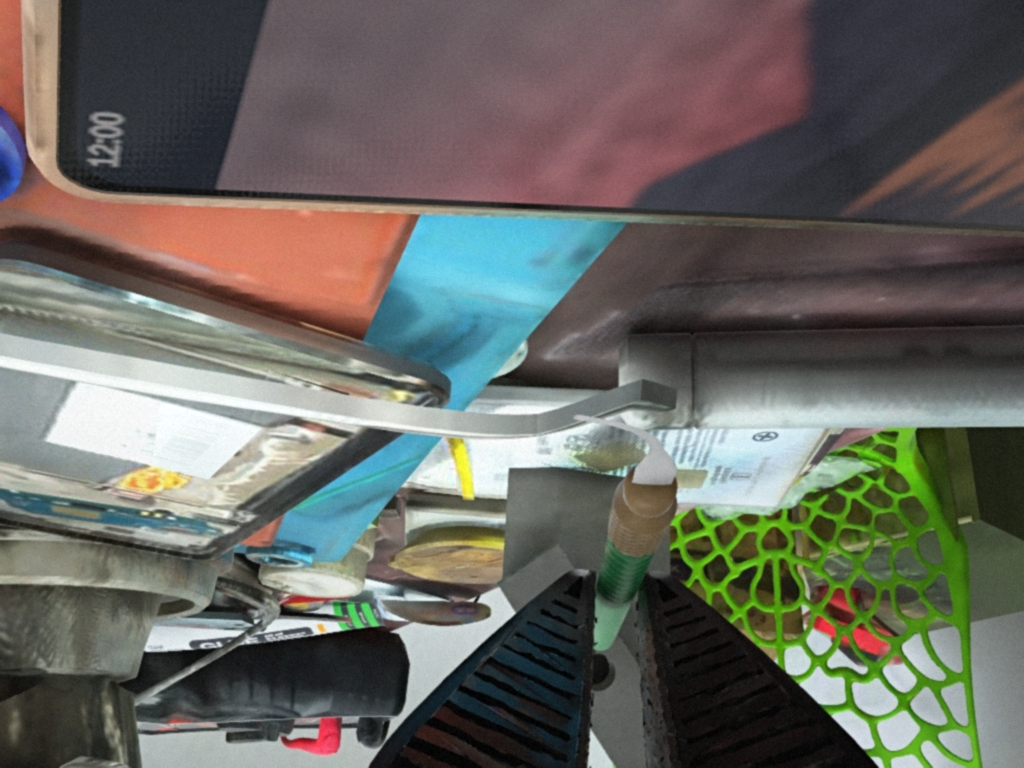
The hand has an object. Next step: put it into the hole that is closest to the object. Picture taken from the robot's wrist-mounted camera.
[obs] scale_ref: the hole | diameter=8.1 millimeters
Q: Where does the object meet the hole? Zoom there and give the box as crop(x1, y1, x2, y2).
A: crop(460, 540, 660, 740)
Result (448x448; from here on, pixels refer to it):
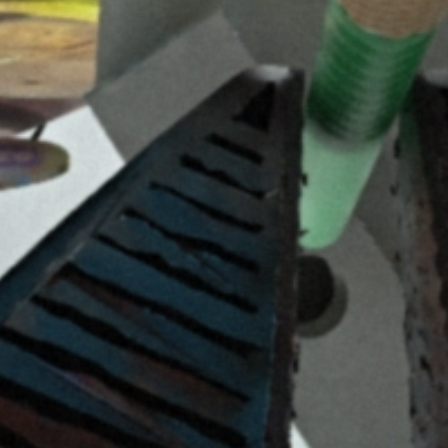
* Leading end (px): (314, 216)
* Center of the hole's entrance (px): (307, 296)
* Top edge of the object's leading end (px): (313, 183)
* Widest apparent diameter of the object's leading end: 66 px
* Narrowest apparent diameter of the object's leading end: 63 px
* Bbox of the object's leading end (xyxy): [282, 183, 346, 249]
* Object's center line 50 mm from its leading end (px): (337, 142)
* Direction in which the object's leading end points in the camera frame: [0.04, 0.35, 0.93]
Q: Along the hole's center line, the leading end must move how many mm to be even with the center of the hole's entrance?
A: Unclear from nearly end-on: probably 0 to 17 mm. A side view would help.
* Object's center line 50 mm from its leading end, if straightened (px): (348, 227)
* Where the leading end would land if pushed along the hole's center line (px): (311, 215)
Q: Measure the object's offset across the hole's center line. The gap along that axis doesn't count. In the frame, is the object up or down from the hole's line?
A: It's up from the line in the frame.
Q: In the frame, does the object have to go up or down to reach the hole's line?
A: It has to go down in the frame.
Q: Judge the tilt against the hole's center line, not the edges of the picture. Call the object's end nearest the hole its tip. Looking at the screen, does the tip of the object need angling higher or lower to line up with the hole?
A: Higher
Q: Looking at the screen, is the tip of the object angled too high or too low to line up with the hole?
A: Too low
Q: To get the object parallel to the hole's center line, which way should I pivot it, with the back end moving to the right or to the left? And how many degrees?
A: Right, 1°
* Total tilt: 8°
